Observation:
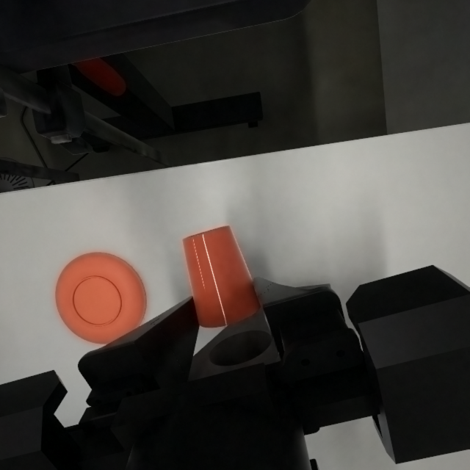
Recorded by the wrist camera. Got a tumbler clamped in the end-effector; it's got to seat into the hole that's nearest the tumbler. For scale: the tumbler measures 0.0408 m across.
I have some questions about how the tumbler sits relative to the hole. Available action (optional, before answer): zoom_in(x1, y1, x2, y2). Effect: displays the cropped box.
zoom_in(110, 170, 320, 380)
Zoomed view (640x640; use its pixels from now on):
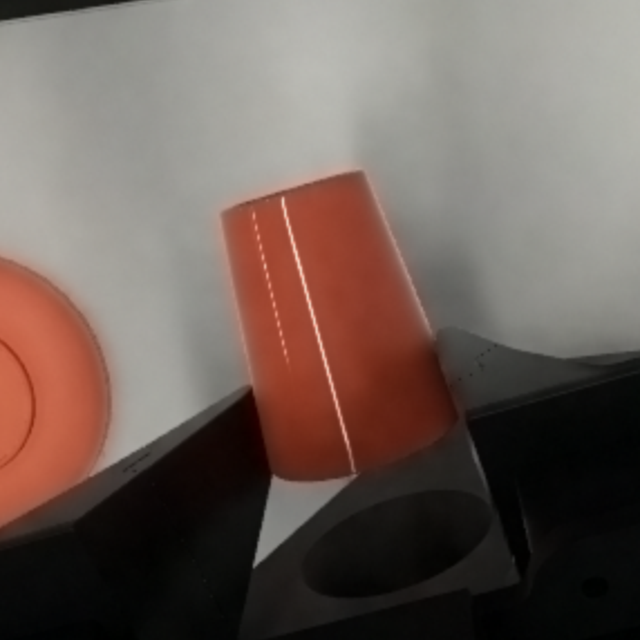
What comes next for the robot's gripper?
Move the tumbler 2 mm farther from the camera. Then slide it straight in.
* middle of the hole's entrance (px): (396, 538)
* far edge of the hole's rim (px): (384, 500)
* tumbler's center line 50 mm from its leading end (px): (295, 203)
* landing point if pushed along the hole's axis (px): (399, 543)
